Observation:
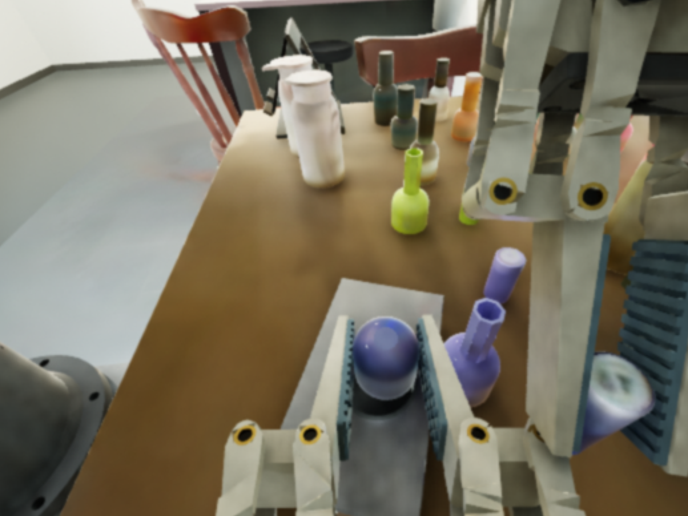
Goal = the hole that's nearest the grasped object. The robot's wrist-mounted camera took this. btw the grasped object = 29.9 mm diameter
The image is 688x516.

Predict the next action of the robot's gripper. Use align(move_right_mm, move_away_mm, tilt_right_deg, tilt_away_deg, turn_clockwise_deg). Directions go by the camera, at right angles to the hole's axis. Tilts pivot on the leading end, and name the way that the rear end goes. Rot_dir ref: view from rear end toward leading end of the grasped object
align(-3.9, -3.5, 0, 4, 0)
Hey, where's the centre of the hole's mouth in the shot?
[377, 377]
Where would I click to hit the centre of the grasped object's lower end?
[385, 369]
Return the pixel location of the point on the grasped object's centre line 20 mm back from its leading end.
[385, 351]
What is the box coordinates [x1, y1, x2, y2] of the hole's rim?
[340, 343, 414, 415]
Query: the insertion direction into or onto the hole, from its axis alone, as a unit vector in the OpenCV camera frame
[0.03, 0.71, 0.71]
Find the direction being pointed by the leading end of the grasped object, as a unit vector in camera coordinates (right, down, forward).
[0.03, 0.66, 0.75]
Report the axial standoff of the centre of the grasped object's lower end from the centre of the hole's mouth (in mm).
1
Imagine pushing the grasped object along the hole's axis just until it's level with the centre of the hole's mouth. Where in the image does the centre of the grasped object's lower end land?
[385, 370]
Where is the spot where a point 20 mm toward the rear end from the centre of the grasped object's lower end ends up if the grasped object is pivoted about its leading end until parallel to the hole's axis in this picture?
[385, 348]
